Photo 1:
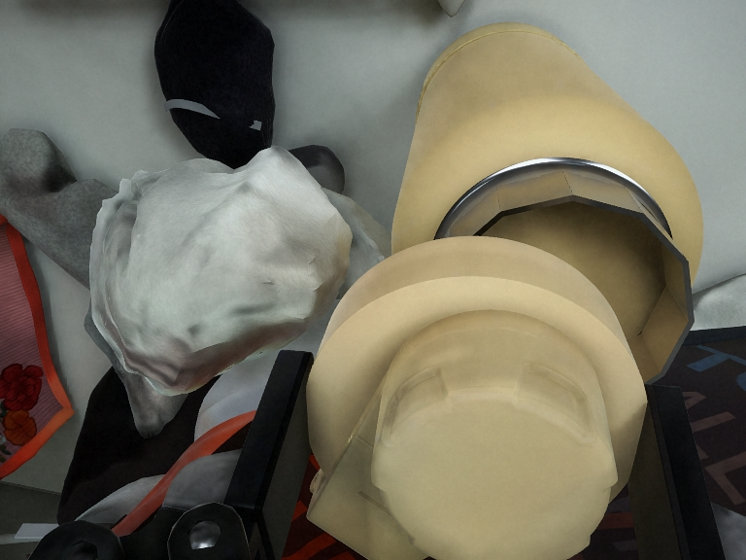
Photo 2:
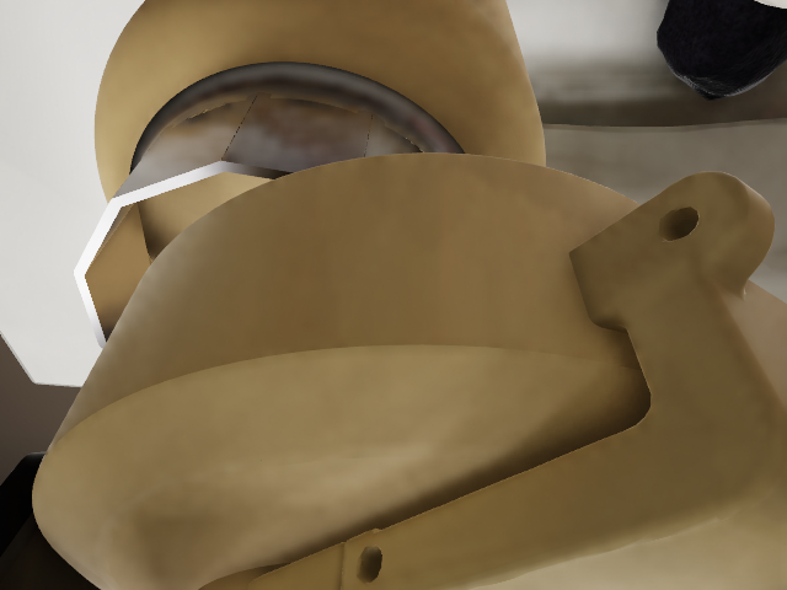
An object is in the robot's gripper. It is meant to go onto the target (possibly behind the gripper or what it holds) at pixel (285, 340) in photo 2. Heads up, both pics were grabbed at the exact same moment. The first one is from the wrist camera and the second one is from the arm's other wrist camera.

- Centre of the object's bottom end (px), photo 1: [469, 373]
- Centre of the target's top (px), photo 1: [560, 317]
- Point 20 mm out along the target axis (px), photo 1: [572, 363]
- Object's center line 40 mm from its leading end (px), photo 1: [468, 504]
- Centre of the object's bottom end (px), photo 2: [420, 406]
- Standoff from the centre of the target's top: 17.0 mm
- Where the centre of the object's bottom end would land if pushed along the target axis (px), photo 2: [423, 307]
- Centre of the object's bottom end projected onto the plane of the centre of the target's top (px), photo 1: [468, 335]

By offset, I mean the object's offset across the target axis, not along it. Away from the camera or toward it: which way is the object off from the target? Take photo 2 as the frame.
toward

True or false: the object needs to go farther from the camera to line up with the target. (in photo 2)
True

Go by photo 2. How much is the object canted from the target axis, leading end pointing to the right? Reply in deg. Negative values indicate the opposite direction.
-1

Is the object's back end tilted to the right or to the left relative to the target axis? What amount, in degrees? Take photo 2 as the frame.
Right, 1°

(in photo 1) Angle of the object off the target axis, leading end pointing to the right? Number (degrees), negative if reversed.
1
